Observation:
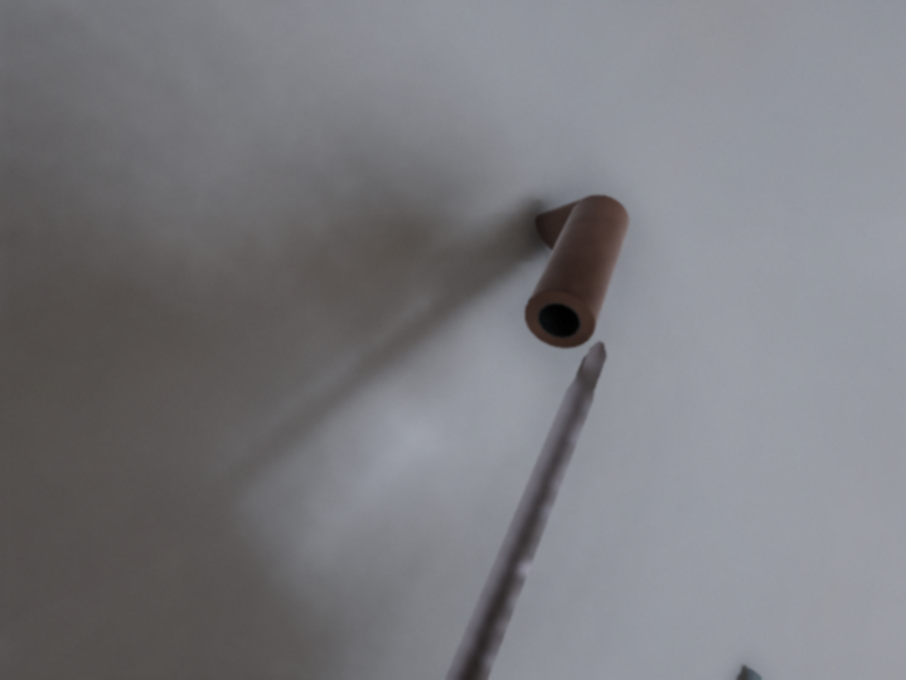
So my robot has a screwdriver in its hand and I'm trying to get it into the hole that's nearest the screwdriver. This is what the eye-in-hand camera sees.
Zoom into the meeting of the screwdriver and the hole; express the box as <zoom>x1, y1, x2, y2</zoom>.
<zoom>490, 270, 730, 510</zoom>
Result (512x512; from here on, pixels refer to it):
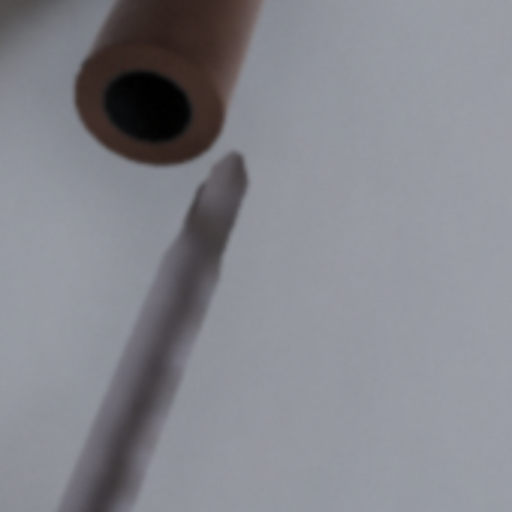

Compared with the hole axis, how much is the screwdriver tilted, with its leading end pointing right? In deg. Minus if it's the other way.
3

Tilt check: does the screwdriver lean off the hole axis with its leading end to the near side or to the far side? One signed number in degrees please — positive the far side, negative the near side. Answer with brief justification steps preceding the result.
If it were straight, the screwdriver would be seen about 41° from end-on
It's seen about 47° from end-on
Its rear end leans 47 - 41 = 6° to the far side, so its leading end points to the near side
Final answer: -6

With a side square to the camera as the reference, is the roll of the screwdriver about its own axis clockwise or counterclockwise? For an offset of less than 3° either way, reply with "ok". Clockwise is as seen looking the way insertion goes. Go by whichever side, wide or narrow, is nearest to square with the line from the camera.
clockwise

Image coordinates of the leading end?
(235, 154)

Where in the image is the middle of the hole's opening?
(147, 107)

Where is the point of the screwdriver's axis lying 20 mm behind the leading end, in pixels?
(168, 323)

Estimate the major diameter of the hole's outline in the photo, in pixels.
88

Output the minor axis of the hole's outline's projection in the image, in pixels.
66

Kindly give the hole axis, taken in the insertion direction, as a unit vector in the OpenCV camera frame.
[0.37, -0.63, 0.69]

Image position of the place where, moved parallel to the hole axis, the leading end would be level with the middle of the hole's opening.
(240, 140)

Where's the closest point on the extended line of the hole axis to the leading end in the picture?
(141, 120)
